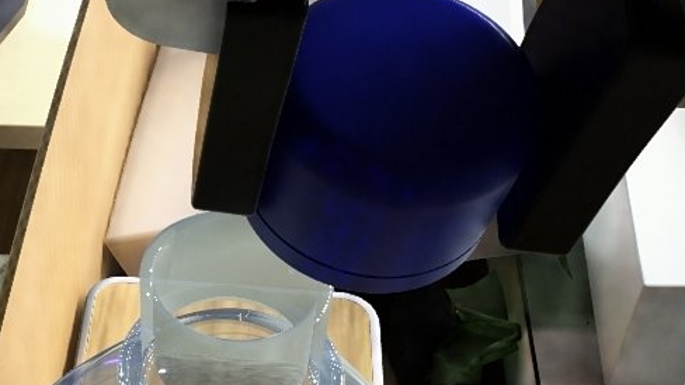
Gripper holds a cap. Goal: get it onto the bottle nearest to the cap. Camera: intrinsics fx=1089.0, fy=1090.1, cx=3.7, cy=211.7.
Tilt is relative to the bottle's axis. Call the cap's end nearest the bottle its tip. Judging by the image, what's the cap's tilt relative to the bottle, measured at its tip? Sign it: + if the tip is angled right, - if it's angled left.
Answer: -6°
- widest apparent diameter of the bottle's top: 195 px
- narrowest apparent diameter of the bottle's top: 142 px
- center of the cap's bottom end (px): [359, 185]
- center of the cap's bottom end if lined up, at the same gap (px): [239, 208]
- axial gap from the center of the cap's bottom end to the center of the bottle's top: 12.5 mm
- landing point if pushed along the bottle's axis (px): [347, 253]
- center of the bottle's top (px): [235, 275]
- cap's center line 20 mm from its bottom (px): [400, 86]
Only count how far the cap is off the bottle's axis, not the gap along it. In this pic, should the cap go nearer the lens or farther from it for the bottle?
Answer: Nearer
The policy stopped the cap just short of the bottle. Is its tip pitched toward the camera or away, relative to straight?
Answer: Its tip is pitched away from the camera.
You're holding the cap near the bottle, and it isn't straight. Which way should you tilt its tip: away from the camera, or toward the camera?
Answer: toward
